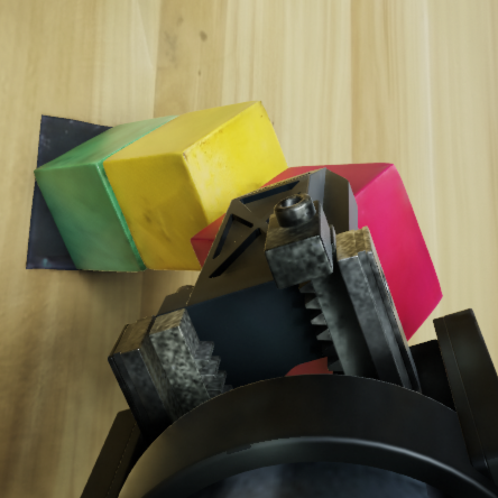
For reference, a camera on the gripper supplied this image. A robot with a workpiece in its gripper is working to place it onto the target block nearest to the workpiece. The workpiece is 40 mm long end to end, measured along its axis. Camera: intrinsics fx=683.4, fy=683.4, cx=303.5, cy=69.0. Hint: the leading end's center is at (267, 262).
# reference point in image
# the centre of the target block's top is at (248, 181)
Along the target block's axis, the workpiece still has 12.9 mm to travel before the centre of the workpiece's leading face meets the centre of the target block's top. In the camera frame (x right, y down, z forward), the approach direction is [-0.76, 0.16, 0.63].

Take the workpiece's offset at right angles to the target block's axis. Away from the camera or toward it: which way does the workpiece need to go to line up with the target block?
away

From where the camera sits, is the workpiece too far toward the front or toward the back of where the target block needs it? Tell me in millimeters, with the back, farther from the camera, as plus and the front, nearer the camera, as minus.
-6 mm

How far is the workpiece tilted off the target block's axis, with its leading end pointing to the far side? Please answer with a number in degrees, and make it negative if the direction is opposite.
+5

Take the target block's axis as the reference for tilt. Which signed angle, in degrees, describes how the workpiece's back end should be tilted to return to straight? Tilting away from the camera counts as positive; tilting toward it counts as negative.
+5°

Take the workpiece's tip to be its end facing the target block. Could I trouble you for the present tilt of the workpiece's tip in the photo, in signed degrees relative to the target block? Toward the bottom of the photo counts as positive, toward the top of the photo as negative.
-3°

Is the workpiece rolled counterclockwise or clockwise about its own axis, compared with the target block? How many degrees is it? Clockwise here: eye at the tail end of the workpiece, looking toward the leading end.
0 degrees
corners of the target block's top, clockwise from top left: (179, 152), (263, 97), (305, 206), (231, 275)
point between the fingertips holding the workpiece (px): (318, 253)
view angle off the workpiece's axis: 42 degrees
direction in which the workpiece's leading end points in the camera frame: [-0.70, 0.12, 0.71]
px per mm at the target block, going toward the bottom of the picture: 3.4
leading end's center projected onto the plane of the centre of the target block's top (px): (234, 261)
